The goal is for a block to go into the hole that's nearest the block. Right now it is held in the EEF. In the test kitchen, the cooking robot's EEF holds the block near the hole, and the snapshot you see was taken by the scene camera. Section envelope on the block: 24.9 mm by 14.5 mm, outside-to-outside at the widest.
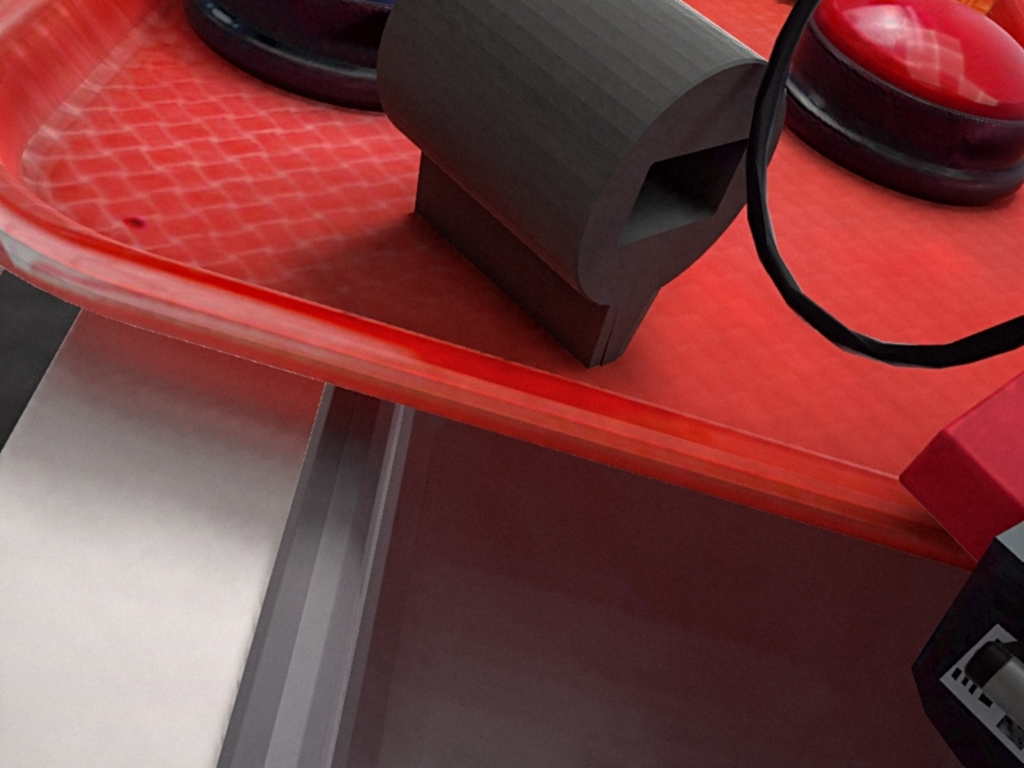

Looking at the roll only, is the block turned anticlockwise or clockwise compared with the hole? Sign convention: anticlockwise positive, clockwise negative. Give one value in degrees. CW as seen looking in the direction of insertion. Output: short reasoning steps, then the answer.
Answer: Across its leading end, its midline runs from [940, 445] to [988, 393]
Matched to the hole, that would run from [936, 448] to [993, 390]
So it's rolled about 11° anticlockwise
Answer: 11

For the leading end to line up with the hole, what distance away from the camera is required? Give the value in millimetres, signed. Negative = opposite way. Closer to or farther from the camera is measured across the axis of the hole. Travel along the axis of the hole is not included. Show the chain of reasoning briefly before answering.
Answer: Leading end at [964, 420], hole at [685, 191]
Gap along the axis ≈ 60.3 mm
Pushed straight in, it lands at [688, 199]
Its miss has a component of 7.5 px further from the camera
Scale that way ≈ 2.49 px/mm
Offset = 7.5 / 2.49 = 3.0 mm
Answer: -3.0

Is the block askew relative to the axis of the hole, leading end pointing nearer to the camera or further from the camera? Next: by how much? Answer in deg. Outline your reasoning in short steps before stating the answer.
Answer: If it were straight, the block would be seen about 80° from end-on
It's seen about 84° from end-on
Its tail end leans 84 - 80 = 4° further from the camera, so its leading end points nearer to the camera
Answer: Nearer, 4 degrees

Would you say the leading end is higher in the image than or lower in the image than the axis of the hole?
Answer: Lower

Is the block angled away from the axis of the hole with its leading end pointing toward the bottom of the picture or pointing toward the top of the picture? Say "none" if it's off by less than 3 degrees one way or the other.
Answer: Up

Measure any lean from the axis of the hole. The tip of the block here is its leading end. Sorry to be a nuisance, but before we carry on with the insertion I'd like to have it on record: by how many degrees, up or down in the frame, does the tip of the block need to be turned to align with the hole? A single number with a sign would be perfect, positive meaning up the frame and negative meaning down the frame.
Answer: -6°

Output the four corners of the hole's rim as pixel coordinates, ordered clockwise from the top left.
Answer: [651, 162], [751, 136], [714, 215], [616, 247]

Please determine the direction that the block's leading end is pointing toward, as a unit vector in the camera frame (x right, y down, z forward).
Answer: [-0.61, -0.71, 0.35]

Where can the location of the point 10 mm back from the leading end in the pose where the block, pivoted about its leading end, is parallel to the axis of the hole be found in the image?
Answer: [1017, 463]
